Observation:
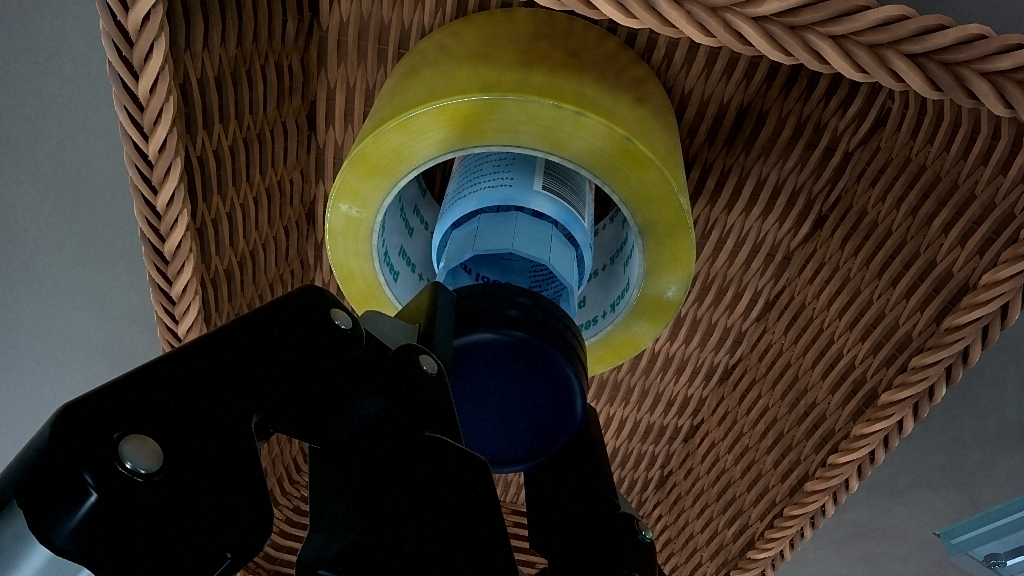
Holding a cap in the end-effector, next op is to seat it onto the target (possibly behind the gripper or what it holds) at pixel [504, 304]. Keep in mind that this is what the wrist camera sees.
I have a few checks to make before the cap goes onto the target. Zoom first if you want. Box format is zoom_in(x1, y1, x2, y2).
zoom_in(370, 200, 640, 470)
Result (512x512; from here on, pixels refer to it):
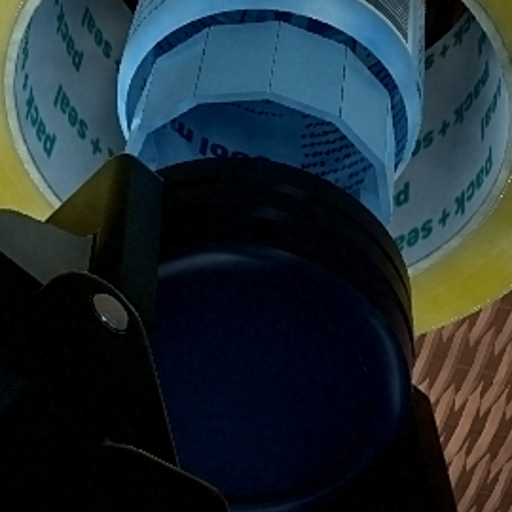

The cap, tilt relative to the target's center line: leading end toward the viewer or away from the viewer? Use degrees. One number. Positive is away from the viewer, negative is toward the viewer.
8.7

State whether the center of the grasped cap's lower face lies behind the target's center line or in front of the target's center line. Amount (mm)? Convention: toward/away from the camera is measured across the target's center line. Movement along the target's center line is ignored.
0.1 mm behind

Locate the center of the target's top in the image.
(254, 198)

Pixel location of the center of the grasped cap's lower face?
(241, 297)

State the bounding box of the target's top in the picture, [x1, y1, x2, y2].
[118, 91, 390, 292]

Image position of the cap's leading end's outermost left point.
(73, 271)

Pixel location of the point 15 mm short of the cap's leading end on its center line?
(229, 372)

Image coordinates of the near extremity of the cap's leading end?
(263, 155)

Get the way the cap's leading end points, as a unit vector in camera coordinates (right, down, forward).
[0.08, -0.54, 0.84]

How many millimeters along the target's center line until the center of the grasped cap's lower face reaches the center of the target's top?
19.2 mm

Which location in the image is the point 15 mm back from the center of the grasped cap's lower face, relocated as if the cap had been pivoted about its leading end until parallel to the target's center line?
(227, 384)

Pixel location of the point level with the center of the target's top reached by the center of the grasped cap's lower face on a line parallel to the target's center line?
(256, 199)

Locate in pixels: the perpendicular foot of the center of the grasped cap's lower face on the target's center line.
(239, 296)
